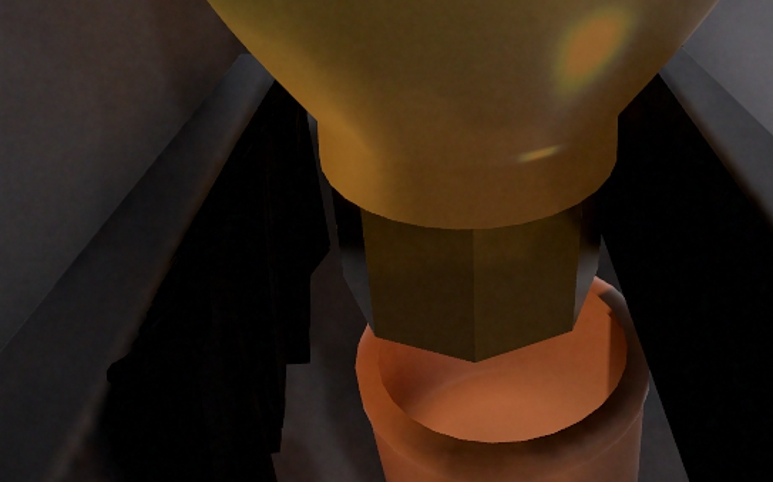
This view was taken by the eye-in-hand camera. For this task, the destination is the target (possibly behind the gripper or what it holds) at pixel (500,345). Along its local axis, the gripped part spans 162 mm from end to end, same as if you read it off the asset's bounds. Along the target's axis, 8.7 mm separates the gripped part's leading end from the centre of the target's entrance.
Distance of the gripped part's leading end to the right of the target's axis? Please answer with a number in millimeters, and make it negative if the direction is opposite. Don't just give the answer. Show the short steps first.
Leading end at [470, 273], target at [500, 345]
Gap along the axis ≈ 8.7 mm
Pushed straight in, it lands at [477, 336]
Its miss has a component of 22.6 px left
Scale that way ≈ 9.36 px/mm
Offset = 22.6 / 9.36 = 2.4 mm
=> -2.4

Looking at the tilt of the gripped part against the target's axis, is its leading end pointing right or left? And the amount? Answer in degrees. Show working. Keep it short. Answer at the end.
Leading end at [470, 273]
20 mm back along its center line: [468, 95]
If it were straight, that would be at [451, 94]
The difference has a component of 16.9 px right
At about 11.5 px/mm, that's 16.9 / 11.5 = 1.5 mm
Its tail end leans asin(1.5 / 20) = 4° that way, so its leading end points left
=> Left, 4°

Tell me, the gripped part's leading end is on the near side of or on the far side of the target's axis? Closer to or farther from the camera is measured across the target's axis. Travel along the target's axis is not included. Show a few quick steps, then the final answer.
Leading end at [470, 273], target at [500, 345]
Gap along the axis ≈ 8.7 mm
Pushed straight in, it lands at [477, 336]
Its miss has a component of 10.9 px to the far side
Scale that way ≈ 6.42 px/mm
Offset = 10.9 / 6.42 = 1.7 mm
=> Far side

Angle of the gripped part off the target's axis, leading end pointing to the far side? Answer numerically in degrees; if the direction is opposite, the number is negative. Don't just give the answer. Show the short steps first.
Leading end at [470, 273]
20 mm back along its center line: [468, 95]
If it were straight, that would be at [451, 94]
The difference has a component of 1.8 px to the near side
At about 5.09 px/mm, that's 1.8 / 5.09 = 0.4 mm
Its tail end leans asin(0.4 / 20) = 1° that way, so its leading end points to the far side
=> 1
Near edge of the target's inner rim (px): [512, 442]
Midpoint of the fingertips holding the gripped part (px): [462, 148]
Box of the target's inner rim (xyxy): [379, 270, 627, 442]
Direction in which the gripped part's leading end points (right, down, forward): [0.03, 0.80, 0.61]
